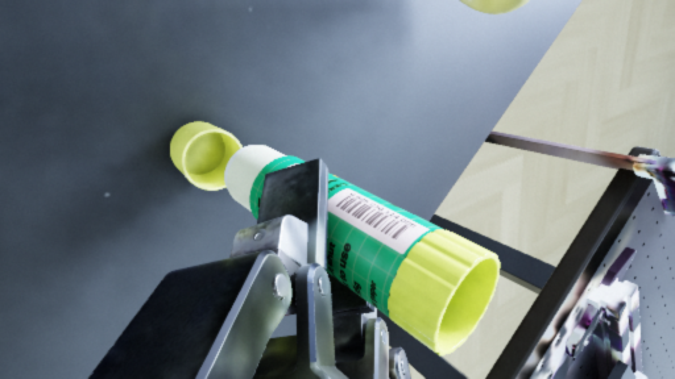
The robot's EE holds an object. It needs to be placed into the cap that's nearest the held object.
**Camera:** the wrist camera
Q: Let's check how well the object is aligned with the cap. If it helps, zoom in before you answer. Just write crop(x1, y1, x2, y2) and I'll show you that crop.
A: crop(120, 0, 470, 350)
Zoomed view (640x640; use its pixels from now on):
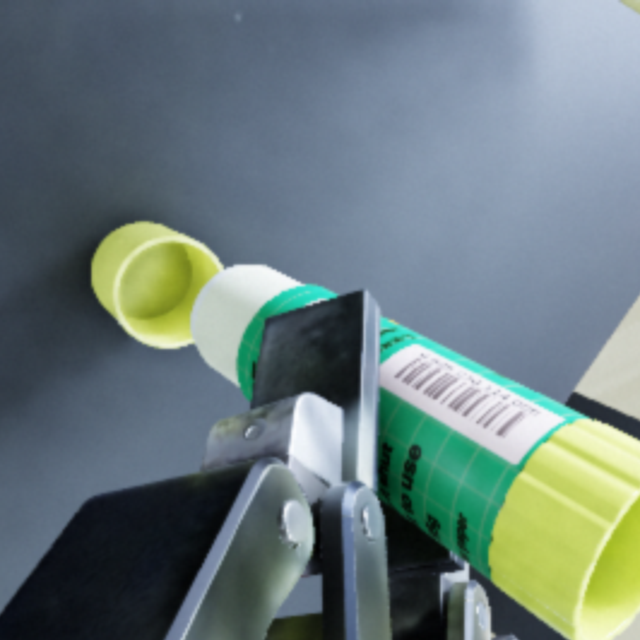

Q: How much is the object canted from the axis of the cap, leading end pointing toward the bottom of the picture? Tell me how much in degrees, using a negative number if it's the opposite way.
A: -7

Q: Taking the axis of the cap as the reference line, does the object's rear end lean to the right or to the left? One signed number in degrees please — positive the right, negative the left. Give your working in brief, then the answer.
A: Leading end at (236, 314)
50 mm back along its center line: (371, 396)
If it were straight, that would be at (333, 376)
The difference has a component of 41.5 px to the right
At about 4.71 px/mm, that's 41.5 / 4.71 = 8.8 mm
Its rear end leans asin(8.8 / 50) = 10° that way, so its leading end points to the left
Final answer: 10
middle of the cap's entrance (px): (172, 293)
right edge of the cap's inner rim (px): (223, 286)
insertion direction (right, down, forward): [-0.53, -0.27, 0.80]
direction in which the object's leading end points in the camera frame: [-0.67, -0.35, 0.65]
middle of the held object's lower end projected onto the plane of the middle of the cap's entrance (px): (198, 289)
